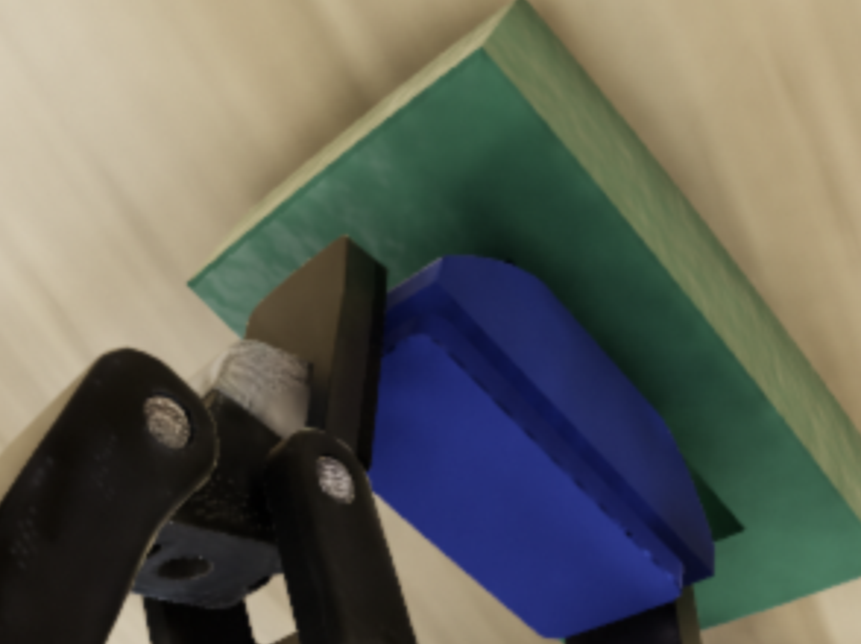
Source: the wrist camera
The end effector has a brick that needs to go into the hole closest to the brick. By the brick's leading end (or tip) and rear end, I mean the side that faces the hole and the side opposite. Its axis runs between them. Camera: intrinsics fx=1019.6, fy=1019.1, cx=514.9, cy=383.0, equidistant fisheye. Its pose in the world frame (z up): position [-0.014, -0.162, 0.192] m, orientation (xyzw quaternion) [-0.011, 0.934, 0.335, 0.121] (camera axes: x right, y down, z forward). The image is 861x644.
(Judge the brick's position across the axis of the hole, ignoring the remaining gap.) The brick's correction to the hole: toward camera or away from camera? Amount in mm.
Away from camera, 11.6 mm.

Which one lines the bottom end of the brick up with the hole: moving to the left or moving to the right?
right

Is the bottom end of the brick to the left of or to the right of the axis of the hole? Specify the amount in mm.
8.3 mm left

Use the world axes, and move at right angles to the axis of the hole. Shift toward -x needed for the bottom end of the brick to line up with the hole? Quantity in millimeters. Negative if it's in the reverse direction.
4.8

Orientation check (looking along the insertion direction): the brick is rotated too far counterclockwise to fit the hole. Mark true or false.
False

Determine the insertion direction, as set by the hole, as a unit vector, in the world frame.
[0.00, 0.00, -1.00]

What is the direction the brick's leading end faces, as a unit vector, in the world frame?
[0.08, -0.03, -1.00]

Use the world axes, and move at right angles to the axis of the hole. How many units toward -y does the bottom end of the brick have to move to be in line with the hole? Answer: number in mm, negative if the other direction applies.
-13.5

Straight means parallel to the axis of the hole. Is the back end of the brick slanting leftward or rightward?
It slants rightward.

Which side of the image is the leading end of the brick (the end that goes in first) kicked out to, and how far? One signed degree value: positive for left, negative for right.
5°

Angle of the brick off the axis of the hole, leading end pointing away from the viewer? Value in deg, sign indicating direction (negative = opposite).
0

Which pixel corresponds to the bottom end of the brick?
(521,395)

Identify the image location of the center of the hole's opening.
(560,442)

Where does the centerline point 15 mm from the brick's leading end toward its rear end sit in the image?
(506,464)

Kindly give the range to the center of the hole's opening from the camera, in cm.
17.0 cm

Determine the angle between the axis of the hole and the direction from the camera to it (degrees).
44

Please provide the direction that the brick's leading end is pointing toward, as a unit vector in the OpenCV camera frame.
[0.15, -0.65, 0.74]

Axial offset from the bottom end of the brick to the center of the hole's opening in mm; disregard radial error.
4.8 mm

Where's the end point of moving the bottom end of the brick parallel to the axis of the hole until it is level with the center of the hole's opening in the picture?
(528,376)

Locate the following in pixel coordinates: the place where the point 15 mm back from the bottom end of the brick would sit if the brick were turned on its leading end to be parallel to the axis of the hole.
(497,461)
